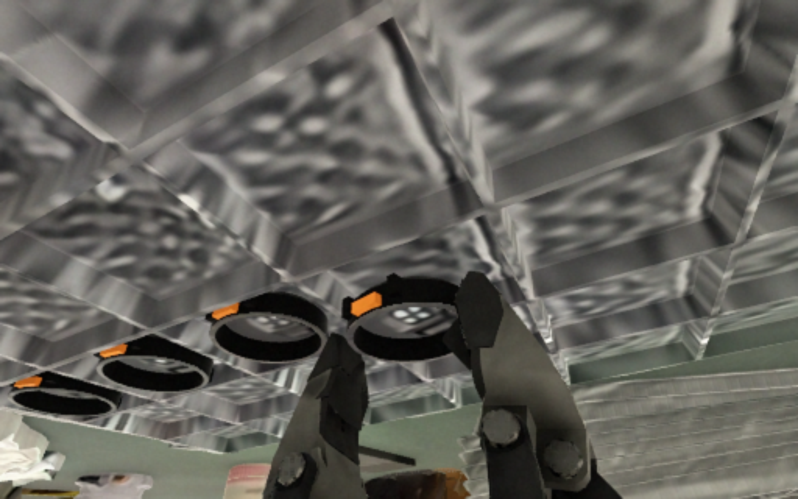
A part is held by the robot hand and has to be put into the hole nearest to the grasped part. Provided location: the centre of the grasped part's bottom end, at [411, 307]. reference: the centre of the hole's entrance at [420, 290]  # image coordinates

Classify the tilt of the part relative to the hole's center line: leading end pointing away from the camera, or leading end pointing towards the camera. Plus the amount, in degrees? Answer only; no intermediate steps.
1° towards
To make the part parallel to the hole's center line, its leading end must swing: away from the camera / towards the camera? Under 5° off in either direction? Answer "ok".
ok
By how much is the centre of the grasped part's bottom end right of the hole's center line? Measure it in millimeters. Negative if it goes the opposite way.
-3.9
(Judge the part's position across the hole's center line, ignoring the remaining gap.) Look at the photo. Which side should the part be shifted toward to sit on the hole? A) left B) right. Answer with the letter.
B
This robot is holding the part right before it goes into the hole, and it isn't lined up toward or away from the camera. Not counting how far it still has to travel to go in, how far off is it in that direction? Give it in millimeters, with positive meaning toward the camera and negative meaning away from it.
-5.5 mm
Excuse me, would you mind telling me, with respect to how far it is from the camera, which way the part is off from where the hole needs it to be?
Too far from the camera
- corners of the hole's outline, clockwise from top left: [298, 280], [487, 212], [526, 299], [377, 340]
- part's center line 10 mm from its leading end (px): [413, 332]
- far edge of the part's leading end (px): [414, 333]
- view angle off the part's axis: 61°
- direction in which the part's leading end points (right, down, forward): [-0.05, -0.78, 0.62]
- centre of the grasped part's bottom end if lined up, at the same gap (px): [421, 298]
